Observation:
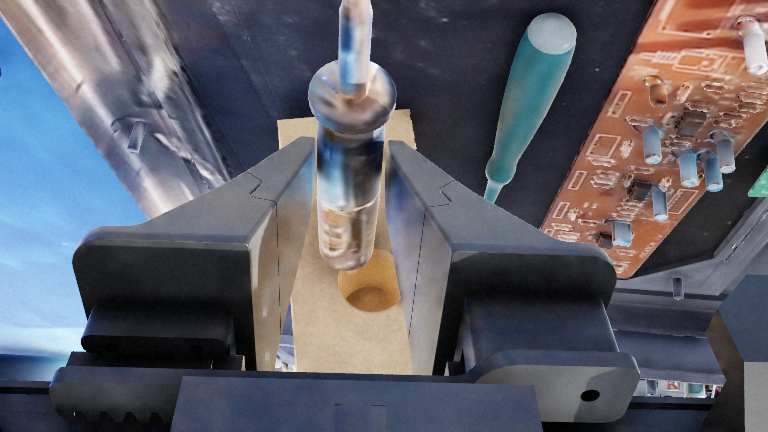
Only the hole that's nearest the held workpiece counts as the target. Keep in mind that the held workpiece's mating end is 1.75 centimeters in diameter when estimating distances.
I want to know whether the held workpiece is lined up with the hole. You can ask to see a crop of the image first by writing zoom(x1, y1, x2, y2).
zoom(220, 90, 470, 340)
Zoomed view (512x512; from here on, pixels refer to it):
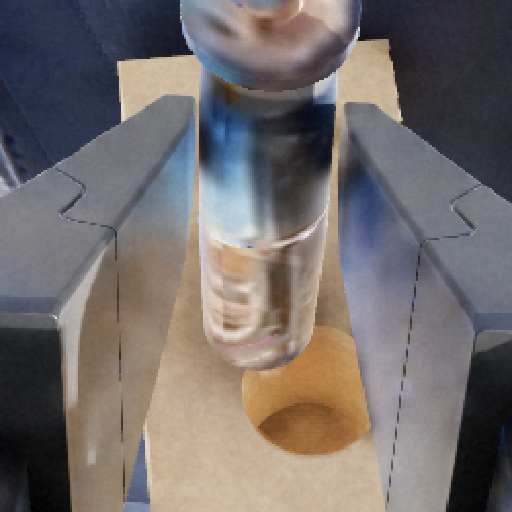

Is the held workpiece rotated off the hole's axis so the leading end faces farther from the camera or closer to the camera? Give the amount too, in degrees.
0 deg

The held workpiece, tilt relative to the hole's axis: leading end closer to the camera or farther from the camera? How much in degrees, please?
0 deg

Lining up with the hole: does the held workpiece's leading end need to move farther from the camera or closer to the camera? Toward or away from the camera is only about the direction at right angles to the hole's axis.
Closer

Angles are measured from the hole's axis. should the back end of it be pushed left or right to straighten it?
left

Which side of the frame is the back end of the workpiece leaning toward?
Right
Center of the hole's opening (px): [312, 388]
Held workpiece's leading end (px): [258, 323]
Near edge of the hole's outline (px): [312, 455]
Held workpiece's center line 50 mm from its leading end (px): [265, 152]
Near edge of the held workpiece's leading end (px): [258, 374]
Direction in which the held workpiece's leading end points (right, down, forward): [-0.06, 0.47, 0.88]
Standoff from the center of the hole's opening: 1.6 mm
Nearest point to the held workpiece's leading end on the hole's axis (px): [312, 384]
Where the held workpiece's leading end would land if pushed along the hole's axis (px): [258, 328]
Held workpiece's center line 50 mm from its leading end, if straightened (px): [253, 155]
